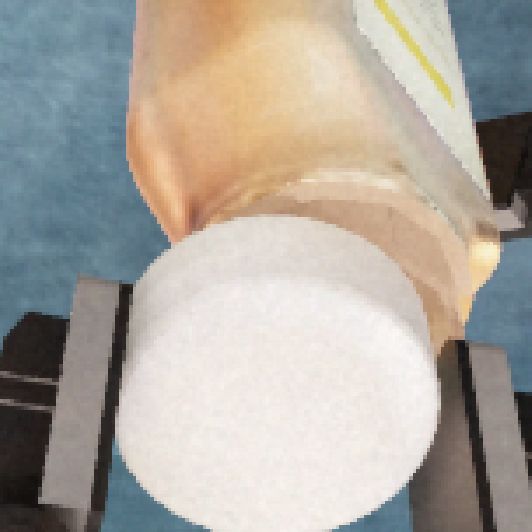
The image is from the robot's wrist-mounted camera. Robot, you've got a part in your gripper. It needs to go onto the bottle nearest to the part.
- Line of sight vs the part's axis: 36 deg
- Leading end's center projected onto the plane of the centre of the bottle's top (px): (272, 321)
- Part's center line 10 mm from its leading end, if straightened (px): (275, 402)
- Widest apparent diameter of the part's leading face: 309 px
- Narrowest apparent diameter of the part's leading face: 251 px
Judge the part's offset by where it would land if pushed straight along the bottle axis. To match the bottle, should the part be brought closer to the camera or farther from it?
Farther
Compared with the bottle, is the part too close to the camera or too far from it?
Too close
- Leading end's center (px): (273, 347)
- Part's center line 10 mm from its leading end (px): (276, 394)
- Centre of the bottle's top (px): (334, 346)
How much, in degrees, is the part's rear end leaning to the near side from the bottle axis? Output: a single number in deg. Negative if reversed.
8
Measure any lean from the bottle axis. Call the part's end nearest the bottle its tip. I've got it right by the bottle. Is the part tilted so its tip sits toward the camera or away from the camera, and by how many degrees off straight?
Tip away from the camera, 8°
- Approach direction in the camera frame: [-0.05, -0.68, 0.74]
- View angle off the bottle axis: 44 deg
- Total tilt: 8 deg
